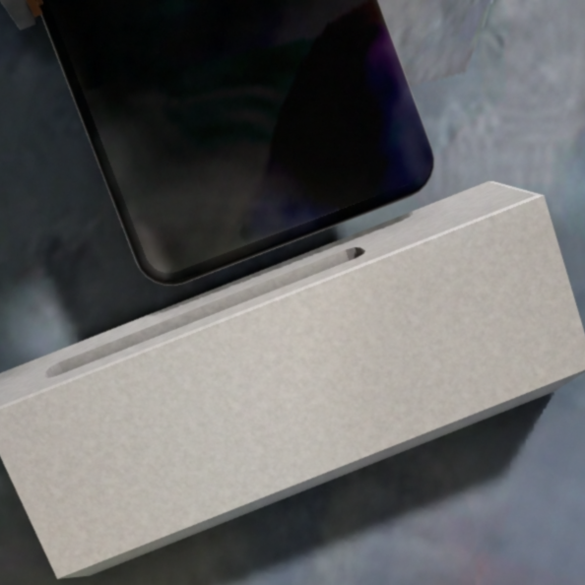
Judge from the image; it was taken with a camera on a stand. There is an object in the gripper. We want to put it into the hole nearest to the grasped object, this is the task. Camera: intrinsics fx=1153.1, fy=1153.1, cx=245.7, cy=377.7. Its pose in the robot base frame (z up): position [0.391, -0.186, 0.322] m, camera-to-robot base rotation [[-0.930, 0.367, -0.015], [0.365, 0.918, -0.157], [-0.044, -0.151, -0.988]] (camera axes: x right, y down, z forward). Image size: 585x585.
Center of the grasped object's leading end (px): [296, 240]
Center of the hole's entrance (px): [204, 311]
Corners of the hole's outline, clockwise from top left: [46, 367], [357, 245], [368, 253], [43, 381]
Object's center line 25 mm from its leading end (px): [260, 145]
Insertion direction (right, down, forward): [0.35, 0.90, 0.28]
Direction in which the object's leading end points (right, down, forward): [0.35, 0.93, 0.06]
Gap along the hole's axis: 5.4 mm
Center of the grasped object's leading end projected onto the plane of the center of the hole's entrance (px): [303, 260]
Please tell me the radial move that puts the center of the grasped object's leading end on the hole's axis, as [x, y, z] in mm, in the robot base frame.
[27.6, 5.4, 11.6]
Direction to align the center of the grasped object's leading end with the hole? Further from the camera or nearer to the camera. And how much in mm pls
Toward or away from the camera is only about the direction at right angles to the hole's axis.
14.2 mm nearer
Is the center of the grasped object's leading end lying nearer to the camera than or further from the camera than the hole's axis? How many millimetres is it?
14.2 mm further
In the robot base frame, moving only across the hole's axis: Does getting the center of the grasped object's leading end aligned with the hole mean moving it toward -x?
No
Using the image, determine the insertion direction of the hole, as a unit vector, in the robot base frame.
[0.00, 0.91, -0.42]
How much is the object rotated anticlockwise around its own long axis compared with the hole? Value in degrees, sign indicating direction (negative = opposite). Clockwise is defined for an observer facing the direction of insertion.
-2
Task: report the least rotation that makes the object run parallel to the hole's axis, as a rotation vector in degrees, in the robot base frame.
[-13, 0, 1]
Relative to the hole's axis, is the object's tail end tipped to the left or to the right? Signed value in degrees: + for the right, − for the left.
0
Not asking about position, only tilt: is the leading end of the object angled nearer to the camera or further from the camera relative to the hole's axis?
Nearer
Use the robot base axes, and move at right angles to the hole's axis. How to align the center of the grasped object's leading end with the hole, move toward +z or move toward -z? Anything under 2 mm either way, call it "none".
+z
